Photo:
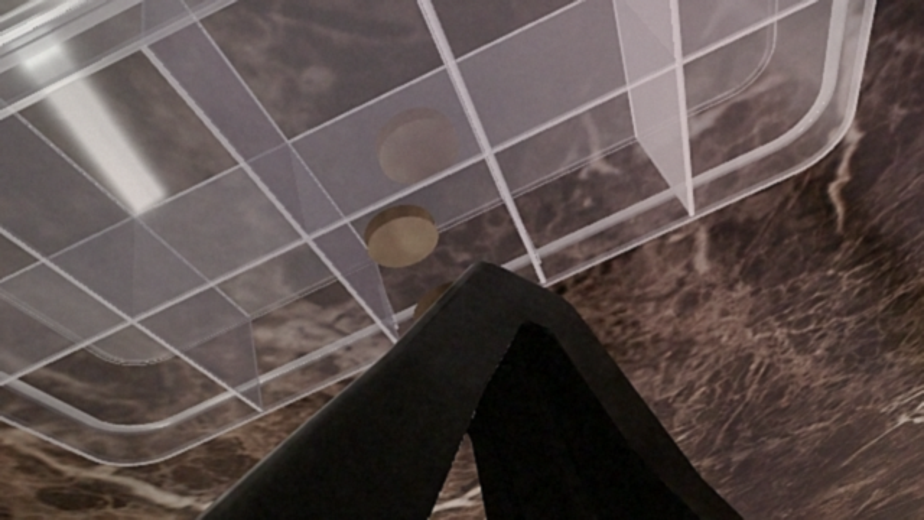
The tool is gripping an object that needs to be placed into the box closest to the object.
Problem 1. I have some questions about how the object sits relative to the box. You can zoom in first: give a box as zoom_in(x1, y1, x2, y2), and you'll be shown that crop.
zoom_in(180, 40, 610, 470)
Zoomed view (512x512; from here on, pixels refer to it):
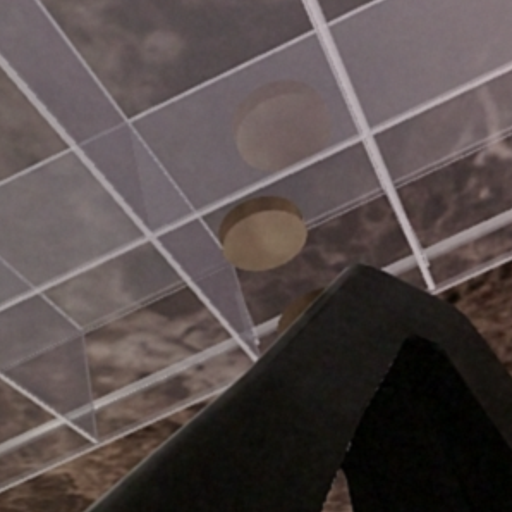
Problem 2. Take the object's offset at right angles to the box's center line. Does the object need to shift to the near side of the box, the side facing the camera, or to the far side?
near
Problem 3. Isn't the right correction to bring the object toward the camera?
Yes
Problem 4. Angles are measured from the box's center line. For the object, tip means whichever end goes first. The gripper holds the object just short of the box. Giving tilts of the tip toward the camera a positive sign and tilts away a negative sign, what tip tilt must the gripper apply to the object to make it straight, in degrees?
+4°
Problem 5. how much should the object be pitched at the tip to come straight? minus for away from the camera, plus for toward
+4°
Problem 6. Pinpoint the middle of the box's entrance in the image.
(308, 267)
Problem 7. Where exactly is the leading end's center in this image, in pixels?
(322, 312)
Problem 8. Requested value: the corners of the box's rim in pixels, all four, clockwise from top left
(156, 237), (366, 138), (430, 290), (264, 365)
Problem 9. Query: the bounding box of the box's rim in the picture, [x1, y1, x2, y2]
[156, 138, 430, 365]
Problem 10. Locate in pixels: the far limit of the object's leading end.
(332, 340)
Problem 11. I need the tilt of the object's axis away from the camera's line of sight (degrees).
50
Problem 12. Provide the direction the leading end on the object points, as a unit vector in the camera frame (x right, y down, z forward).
[-0.26, -0.69, 0.68]
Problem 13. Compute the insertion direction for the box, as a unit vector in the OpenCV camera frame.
[-0.29, -0.73, 0.62]
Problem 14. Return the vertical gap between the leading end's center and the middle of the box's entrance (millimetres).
2.5
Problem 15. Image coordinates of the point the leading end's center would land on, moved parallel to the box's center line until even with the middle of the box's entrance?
(316, 296)
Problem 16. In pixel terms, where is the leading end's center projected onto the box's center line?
(314, 282)
